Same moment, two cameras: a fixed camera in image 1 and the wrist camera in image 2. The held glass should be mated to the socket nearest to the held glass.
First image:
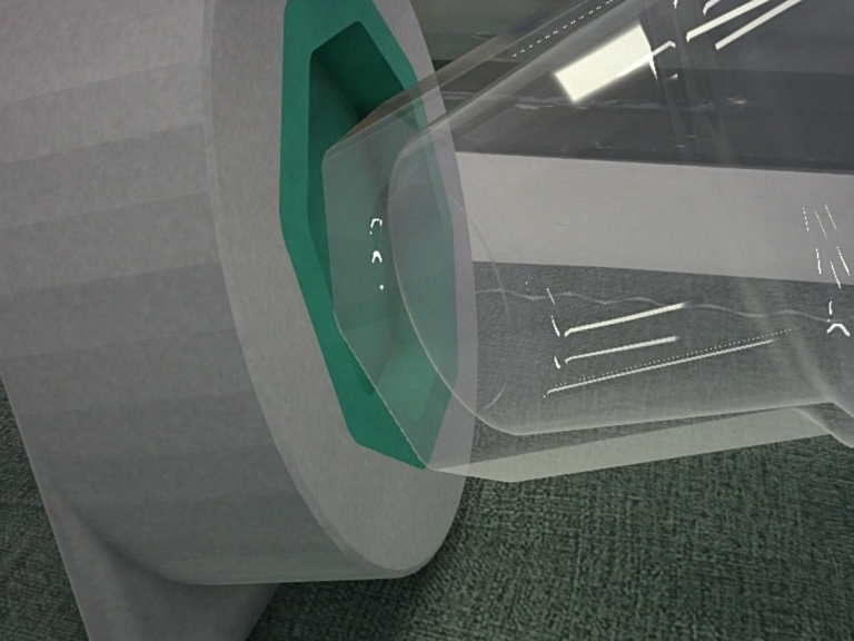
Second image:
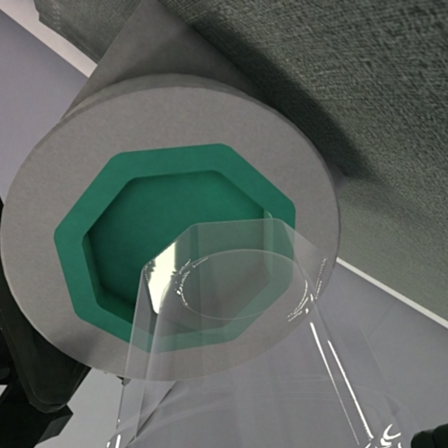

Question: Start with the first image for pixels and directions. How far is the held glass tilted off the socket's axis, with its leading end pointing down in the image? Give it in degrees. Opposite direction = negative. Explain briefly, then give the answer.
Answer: Leading end at (446, 292)
50 mm back along its center line: (745, 185)
If it were straight, that would be at (763, 250)
The difference has a component of 67.6 px up in the image
At about 6.94 px/mm, that's 67.6 / 6.94 = 9.7 mm
Its back end leans asin(9.7 / 50) = 11° that way, so its leading end points down in the image
Final answer: 11
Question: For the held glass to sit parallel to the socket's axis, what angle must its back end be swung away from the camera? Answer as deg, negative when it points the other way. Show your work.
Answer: If it were straight, the held glass would be seen about 75° from end-on
It's seen about 62° from end-on
Its back end leans 75 - 62 = 13° towards the camera, so its leading end points away from the camera
Final answer: 13
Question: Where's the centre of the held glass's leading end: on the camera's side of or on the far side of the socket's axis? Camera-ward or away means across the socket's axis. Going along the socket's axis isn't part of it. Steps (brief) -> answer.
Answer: The first image: leading end at (446, 292), socket at (389, 223)
The second image: leading end at (234, 284), socket at (183, 261)
Let g be the gap along the axis, d the offset away from the first image's camera, and s the offset downward in the first image
s ≈ 13.3 mm
In the first image it looks 7.4 mm out along the axis: 0.95 g + 0.31 d - 0.01 s = 7.4
In the second image it looks 11.3 mm out along the axis: 0.52 g - 0.81 d - 0.29 s = 11.3
Solving: g = 11.6 mm, d = -11.3 mm
Final answer: Camera's side
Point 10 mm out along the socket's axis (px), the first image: (442, 215)
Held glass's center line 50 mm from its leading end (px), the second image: (256, 434)
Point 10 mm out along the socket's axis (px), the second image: (186, 276)
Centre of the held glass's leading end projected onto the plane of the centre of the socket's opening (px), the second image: (228, 267)
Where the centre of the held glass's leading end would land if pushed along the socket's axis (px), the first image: (380, 301)
